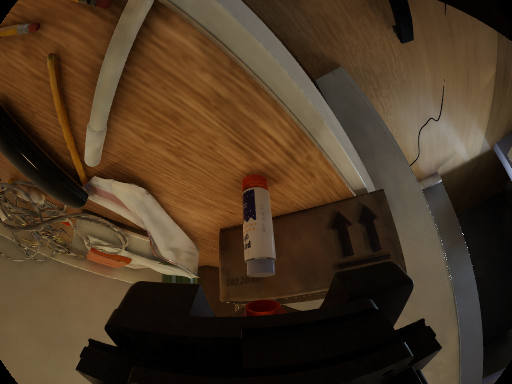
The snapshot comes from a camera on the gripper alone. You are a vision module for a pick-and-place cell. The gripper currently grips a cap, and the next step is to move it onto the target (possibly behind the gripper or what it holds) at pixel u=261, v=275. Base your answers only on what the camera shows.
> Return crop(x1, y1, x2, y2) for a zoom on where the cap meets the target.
crop(210, 240, 310, 340)
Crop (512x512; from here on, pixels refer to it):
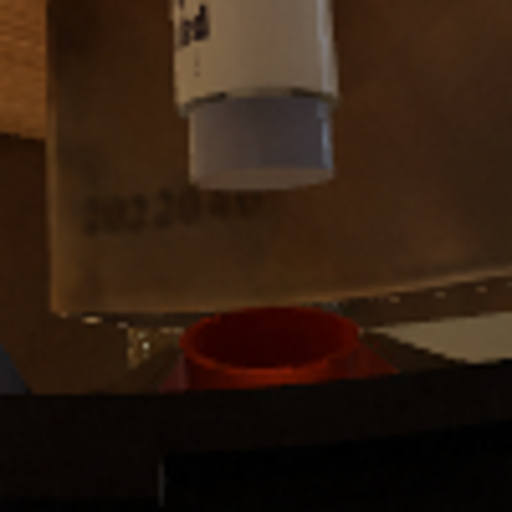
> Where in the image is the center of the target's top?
(263, 179)
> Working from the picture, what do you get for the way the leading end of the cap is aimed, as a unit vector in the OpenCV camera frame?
[-0.05, -0.99, 0.14]
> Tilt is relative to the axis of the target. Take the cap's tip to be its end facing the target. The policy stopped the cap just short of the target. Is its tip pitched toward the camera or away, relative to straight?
Its tip is pitched toward the camera.
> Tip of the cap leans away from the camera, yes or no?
No
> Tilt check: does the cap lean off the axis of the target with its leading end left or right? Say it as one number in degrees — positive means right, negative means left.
0
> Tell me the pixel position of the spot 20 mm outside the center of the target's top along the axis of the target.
(270, 306)
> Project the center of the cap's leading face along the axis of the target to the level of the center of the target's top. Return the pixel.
(261, 177)
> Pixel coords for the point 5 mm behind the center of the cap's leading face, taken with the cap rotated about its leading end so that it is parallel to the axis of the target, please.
(271, 369)
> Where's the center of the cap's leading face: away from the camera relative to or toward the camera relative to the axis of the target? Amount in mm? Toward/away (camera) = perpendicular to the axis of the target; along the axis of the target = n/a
Can't tell exactly from this view: somewhere between 14.0 mm toward and 7.0 mm away. I'd look again from closer, or from another side.
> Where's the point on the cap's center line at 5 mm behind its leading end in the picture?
(271, 366)
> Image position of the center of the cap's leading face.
(270, 336)
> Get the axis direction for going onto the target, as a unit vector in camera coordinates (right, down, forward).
[-0.04, -0.85, 0.53]
